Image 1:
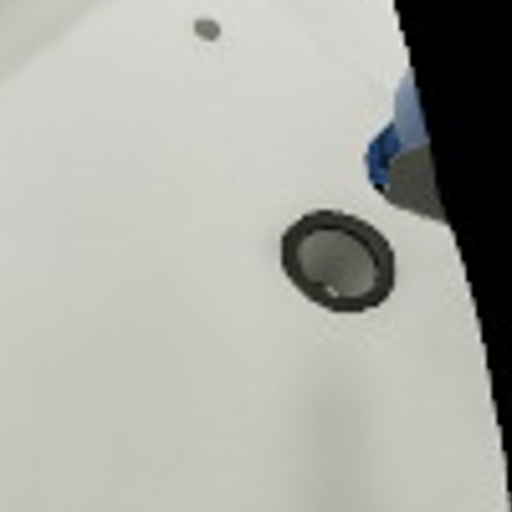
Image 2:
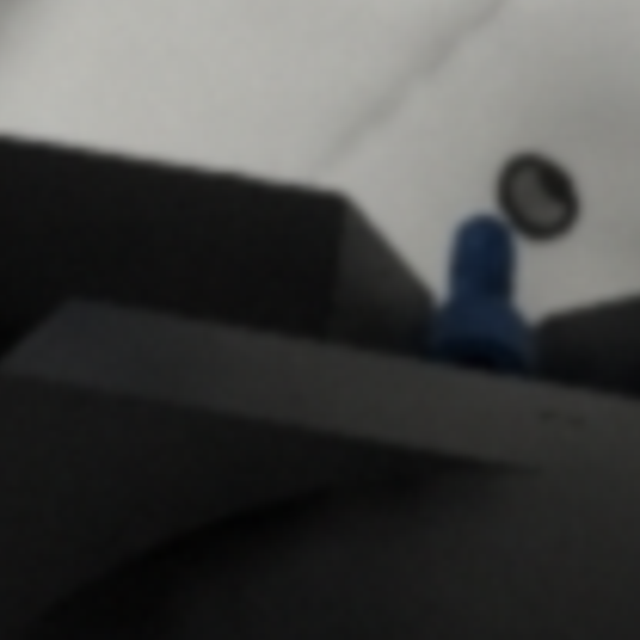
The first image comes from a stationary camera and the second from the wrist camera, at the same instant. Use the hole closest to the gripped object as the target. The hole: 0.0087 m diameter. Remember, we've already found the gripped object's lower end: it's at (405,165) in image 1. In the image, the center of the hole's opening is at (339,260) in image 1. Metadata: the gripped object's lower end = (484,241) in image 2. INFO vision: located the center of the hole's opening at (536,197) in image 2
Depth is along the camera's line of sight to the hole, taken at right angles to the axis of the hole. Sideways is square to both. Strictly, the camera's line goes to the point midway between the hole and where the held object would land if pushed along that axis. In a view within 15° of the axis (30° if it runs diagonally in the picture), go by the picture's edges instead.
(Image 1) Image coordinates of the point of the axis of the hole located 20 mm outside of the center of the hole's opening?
(412,145)

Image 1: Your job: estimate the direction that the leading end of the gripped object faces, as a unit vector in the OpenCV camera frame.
[-0.34, 0.00, 0.94]

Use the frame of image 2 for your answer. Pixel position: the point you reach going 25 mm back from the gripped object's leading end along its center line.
(477,362)

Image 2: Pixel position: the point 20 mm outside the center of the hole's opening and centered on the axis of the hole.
(471,247)

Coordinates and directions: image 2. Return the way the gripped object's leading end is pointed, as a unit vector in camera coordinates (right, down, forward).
[0.12, -0.38, 0.92]

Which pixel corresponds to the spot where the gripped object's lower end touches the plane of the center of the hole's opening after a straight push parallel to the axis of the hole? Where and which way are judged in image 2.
(540,198)

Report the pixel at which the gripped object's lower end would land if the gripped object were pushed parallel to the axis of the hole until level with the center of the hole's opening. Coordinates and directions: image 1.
(341,266)

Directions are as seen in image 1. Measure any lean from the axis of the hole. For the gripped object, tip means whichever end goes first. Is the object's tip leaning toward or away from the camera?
It's leaning away from the camera.

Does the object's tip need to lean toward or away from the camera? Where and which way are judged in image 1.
It needs to lean toward the camera.

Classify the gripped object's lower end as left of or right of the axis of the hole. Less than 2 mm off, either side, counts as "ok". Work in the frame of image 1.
ok

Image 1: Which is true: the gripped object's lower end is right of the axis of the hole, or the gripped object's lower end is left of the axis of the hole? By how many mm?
right, 0.5 mm

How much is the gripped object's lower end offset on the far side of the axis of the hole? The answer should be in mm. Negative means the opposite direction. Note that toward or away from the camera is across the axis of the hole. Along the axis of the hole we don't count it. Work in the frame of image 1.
-0.5

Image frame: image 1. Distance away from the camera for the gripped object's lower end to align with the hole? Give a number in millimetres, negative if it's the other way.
0.5
